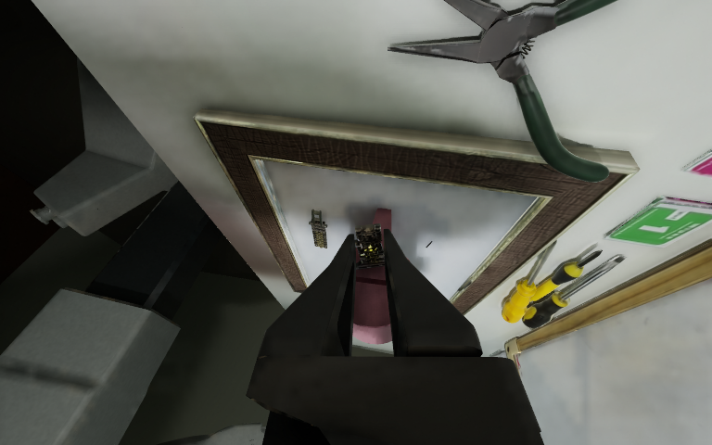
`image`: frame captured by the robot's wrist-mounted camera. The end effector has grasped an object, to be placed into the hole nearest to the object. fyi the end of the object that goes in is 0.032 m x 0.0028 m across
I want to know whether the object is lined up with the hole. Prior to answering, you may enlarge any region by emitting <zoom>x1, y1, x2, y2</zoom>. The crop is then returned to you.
<zoom>300, 200, 410, 310</zoom>
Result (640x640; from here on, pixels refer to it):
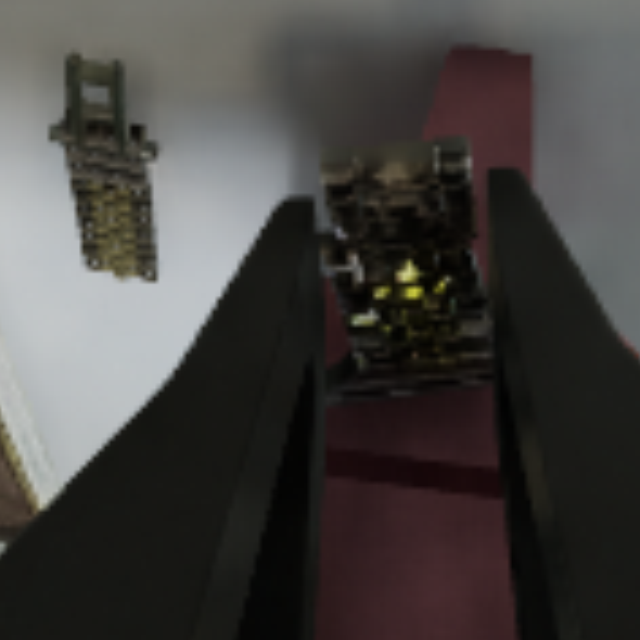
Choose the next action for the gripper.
Tilt the object's back end 9 degrees right and 6 degrees closer to the camera, pivoting on its leading end. Twist it 11 degrees clockwise, as seen from its back end. Shift the object 2.4 mm left and 5.2 mm closer to the camera. Then slide it straight in.
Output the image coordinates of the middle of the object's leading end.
[441, 383]
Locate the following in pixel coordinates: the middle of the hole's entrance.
[427, 474]
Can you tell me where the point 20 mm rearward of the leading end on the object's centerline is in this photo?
[403, 274]
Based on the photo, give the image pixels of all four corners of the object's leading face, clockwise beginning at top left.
[301, 391], [588, 353], [591, 375], [300, 412]
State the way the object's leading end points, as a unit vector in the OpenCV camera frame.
[0.24, 0.66, 0.71]
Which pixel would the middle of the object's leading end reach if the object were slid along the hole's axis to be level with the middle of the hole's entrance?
[444, 430]
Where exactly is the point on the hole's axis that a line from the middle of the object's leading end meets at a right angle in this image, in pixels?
[422, 429]
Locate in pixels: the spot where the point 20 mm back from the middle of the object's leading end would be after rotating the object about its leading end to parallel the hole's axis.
[435, 288]
